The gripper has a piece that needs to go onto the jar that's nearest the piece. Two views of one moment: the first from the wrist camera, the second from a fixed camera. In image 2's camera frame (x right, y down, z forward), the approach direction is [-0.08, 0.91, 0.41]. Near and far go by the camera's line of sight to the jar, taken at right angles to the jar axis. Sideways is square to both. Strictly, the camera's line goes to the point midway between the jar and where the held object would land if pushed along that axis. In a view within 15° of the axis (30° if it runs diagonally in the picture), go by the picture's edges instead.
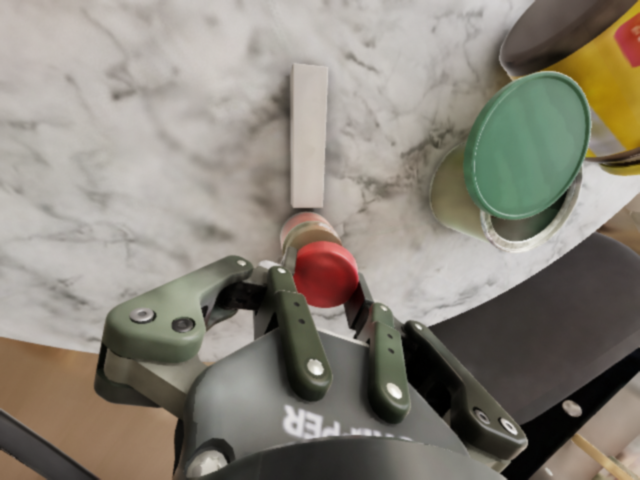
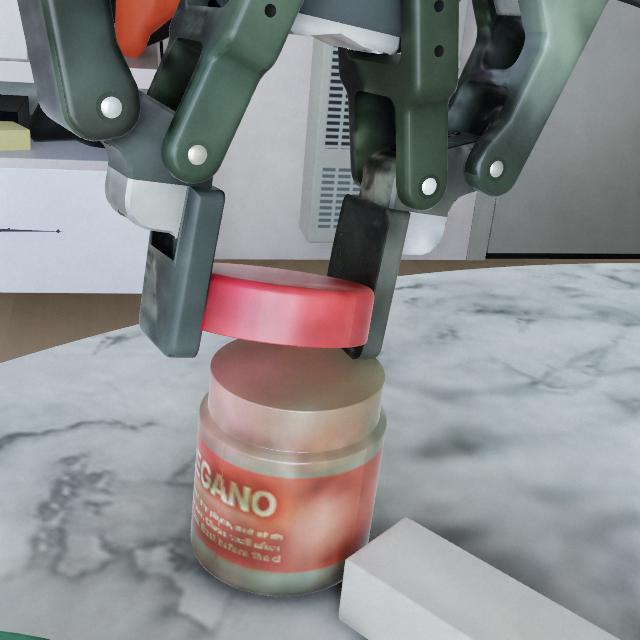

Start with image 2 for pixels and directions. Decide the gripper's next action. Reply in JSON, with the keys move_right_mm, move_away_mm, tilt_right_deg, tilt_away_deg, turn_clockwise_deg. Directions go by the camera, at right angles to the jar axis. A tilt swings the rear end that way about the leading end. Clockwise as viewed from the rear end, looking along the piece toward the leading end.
{"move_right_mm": 6.8, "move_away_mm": -0.8, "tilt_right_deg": -3, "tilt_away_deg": -16, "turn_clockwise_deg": 0}
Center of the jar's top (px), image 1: [315, 258]
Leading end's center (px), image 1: [324, 270]
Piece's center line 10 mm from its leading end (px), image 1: [323, 279]
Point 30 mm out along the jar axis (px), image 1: [326, 278]
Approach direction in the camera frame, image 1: [-0.21, -0.31, 0.93]
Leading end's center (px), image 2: [272, 328]
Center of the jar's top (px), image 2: [298, 366]
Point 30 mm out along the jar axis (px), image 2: [308, 246]
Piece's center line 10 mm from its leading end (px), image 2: [277, 286]
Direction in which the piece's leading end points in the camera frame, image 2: [-0.14, 0.98, 0.13]
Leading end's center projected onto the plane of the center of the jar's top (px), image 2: [270, 362]
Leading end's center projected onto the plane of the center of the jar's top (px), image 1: [321, 265]
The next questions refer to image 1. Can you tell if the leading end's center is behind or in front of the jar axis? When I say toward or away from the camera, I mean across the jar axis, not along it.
Behind
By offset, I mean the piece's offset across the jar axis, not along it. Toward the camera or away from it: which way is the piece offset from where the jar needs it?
Away
